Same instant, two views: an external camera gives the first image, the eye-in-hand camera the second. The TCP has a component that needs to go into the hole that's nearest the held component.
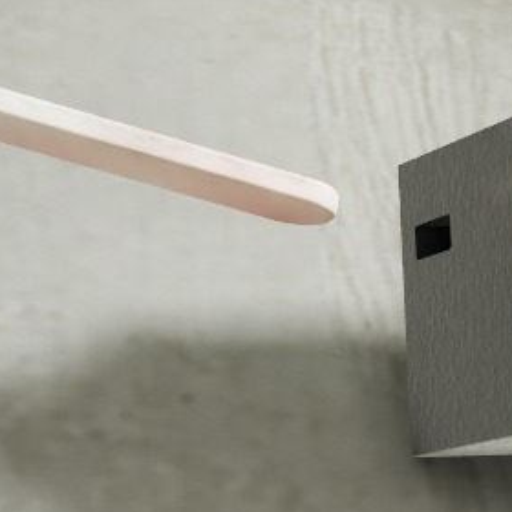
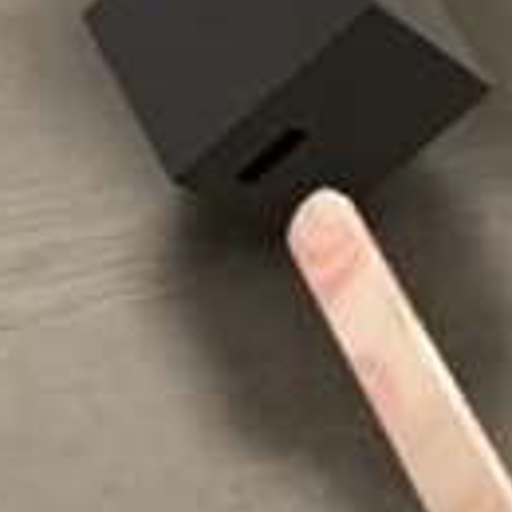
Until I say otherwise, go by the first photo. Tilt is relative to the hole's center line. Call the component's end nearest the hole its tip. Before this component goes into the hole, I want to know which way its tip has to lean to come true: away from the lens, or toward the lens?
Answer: Toward the lens
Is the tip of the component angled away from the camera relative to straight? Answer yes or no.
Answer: yes
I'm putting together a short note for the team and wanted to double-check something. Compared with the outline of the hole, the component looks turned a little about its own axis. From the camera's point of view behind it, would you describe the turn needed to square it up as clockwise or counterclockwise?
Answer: Clockwise
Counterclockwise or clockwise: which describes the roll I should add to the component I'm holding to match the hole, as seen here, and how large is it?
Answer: Clockwise, 5°.
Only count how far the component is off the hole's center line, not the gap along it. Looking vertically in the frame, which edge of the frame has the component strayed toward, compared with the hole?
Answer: The top edge
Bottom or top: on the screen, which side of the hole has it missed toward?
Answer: top
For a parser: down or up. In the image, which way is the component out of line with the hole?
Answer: up
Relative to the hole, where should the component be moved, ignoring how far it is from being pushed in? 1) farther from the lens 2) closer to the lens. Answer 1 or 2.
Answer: 1
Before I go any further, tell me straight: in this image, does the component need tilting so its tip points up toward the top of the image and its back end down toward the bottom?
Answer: Yes
